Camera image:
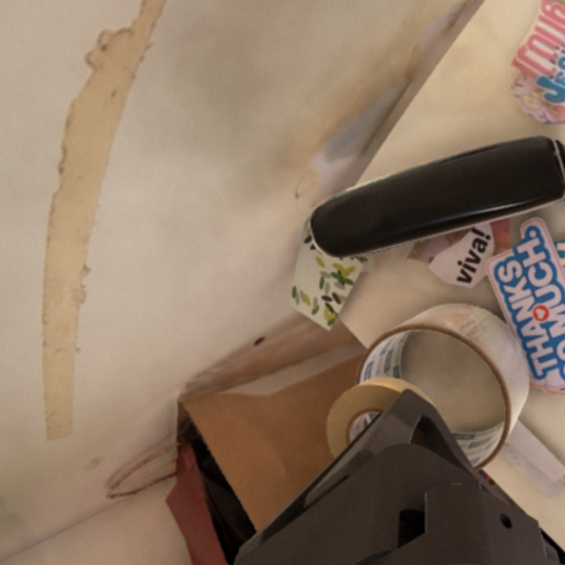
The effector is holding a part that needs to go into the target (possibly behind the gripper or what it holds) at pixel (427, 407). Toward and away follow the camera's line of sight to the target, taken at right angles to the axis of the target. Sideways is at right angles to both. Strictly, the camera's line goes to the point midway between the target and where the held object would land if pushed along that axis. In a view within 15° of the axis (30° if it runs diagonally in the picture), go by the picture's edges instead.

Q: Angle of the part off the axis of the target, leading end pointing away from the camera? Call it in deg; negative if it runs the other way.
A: +8
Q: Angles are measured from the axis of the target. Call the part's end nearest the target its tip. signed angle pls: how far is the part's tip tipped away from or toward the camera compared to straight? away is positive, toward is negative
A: +8°
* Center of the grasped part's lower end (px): [390, 430]
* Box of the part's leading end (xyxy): [340, 377, 444, 480]
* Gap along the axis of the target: 30.6 mm
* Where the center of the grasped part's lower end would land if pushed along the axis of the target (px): [420, 402]
